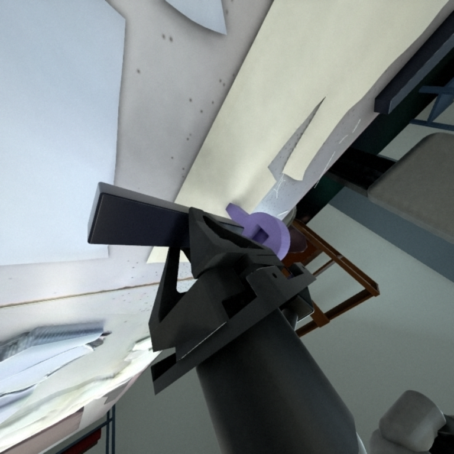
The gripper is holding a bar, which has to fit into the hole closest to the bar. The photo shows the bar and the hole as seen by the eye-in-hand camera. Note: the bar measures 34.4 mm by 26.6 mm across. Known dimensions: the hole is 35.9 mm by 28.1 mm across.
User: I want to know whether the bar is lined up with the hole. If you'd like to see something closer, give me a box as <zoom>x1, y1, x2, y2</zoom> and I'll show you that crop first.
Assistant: <zoom>140, 150, 300, 310</zoom>
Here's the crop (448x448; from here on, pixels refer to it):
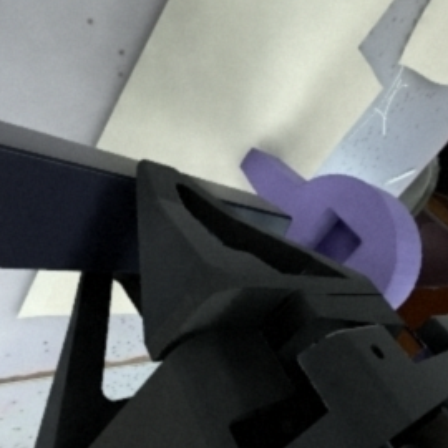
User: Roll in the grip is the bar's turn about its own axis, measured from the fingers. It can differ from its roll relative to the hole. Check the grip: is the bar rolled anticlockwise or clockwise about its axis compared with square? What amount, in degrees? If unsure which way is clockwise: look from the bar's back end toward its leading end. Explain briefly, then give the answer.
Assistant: Across its leading end, its midline runs from (245, 265) to (275, 205)
Square in the fingers, that would run from (240, 259) to (281, 211)
So it's rolled about 15° anticlockwise
So: Anticlockwise, 15°
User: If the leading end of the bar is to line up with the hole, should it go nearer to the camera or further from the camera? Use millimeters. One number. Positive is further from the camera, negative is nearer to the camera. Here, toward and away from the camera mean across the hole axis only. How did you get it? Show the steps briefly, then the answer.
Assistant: Leading end at (260, 235), hole at (323, 247)
Gap along the axis ≈ 33.6 mm
Pushed straight in, it lands at (300, 242)
Its miss has a component of 24.4 px further from the camera
Scale that way ≈ 1.52 px/mm
Offset = 24.4 / 1.52 = 16.1 mm
So: -16.1
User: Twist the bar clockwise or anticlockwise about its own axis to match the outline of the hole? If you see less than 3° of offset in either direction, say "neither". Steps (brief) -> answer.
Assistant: Across its leading end, its midline runs from (245, 265) to (275, 205)
Matched to the hole, that would run from (241, 260) to (280, 210)
So it's rolled about 13° anticlockwise
So: Clockwise
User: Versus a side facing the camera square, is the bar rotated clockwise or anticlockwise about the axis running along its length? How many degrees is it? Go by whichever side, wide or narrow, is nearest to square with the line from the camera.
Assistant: Clockwise, 22°
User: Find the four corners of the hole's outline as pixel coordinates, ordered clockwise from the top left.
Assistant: (328, 205), (363, 241), (318, 290), (289, 253)
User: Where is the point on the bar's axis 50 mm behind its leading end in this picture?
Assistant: (184, 223)
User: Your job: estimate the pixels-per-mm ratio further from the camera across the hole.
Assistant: 1.6
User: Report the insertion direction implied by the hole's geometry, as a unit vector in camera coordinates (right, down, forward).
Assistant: [0.69, 0.15, 0.71]
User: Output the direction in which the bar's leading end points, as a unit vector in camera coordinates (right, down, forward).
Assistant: [0.65, 0.14, 0.74]
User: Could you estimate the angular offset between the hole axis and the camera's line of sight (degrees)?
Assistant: 33°
